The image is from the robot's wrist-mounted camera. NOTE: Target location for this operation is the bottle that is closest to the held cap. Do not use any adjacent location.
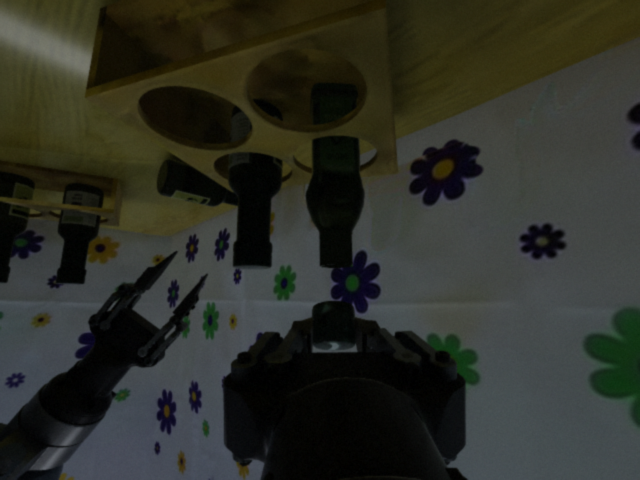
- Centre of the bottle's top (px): [336, 266]
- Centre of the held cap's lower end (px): [333, 306]
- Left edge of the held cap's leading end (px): [312, 307]
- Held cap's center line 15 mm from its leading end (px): [333, 326]
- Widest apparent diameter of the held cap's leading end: 41 px
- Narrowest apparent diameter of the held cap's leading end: 14 px
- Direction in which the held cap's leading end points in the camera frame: [0.00, -0.85, 0.53]
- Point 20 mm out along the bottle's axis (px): [337, 292]
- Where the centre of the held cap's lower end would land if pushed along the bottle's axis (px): [332, 266]
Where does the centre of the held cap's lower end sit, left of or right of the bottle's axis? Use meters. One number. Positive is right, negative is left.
-0.0033
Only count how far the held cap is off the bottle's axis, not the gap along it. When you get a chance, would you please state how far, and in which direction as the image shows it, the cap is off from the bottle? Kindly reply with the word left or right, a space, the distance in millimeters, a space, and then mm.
left 3.3 mm
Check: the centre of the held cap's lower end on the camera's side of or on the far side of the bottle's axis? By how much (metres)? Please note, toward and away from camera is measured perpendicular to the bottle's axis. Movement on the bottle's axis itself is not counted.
Can't tell exactly from this view: somewhere between 0.0060 m to the camera's side and 0.0220 m to the far side. I'd look again from closer, or from another side.
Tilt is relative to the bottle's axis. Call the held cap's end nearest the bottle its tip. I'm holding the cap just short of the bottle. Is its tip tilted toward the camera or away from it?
Away from the camera.
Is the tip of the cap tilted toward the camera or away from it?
away
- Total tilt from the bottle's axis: 20 degrees
